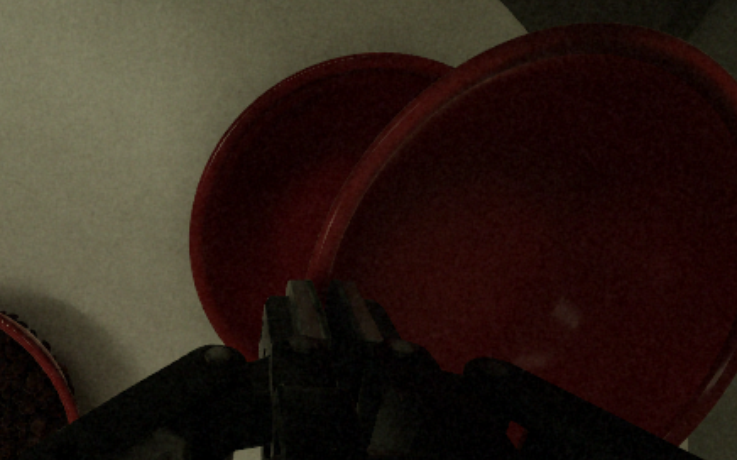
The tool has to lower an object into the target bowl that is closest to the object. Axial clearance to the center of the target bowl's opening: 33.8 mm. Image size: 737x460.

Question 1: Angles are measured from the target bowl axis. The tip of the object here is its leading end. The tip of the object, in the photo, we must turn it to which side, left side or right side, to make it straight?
right
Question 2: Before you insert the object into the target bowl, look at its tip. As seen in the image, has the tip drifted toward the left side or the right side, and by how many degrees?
The left side, 14 degrees
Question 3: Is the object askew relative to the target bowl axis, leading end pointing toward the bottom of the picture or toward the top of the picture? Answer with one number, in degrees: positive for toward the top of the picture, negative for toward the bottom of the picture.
1
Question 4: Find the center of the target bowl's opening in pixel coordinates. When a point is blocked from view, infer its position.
(366, 247)
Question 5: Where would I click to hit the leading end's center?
(453, 269)
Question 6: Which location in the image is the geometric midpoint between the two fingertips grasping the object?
(314, 311)
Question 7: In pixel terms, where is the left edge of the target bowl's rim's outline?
(197, 245)
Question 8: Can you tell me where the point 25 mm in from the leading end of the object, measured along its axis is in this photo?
(491, 286)
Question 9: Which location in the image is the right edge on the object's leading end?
(555, 264)
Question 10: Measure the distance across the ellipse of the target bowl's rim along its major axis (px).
351
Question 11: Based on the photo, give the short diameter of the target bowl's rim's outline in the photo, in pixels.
327
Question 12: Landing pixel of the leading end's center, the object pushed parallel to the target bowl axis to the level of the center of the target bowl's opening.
(431, 252)
